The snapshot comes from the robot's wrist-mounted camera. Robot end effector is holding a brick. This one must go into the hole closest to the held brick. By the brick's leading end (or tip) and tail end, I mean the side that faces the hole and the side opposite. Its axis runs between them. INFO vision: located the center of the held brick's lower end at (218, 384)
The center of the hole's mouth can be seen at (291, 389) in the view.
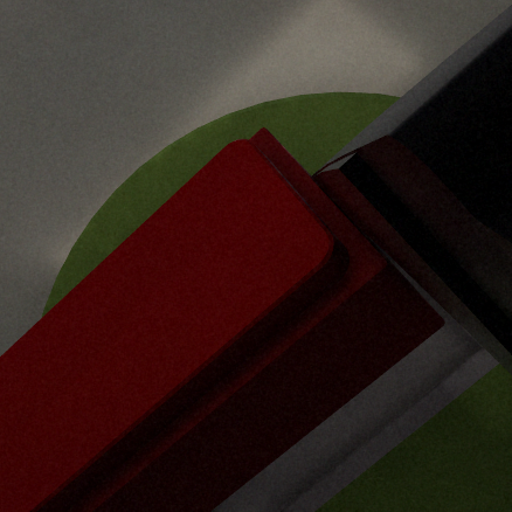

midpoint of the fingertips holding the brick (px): (177, 337)
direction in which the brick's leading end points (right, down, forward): [0.61, 0.44, 0.66]
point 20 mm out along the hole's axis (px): (257, 377)
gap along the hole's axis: 36.2 mm
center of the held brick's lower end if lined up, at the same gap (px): (223, 365)
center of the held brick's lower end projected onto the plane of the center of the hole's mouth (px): (287, 404)
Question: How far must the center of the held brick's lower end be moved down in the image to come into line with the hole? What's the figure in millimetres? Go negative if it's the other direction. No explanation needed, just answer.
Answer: -3.0
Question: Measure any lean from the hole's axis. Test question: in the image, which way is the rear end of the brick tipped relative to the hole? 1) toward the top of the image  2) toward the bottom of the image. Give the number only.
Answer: 1
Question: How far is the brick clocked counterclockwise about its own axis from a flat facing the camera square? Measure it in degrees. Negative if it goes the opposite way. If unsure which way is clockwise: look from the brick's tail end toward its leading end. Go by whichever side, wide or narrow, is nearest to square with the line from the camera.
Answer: -26
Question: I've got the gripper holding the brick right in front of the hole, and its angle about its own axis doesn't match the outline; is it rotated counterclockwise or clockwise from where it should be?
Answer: It's rotated 2° clockwise from where it should be.
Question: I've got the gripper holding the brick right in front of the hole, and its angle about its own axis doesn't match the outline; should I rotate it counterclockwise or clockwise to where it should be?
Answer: Rotate it 2° counterclockwise.
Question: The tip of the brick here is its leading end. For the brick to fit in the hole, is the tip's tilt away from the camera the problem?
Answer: No
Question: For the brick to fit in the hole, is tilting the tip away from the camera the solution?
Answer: Yes
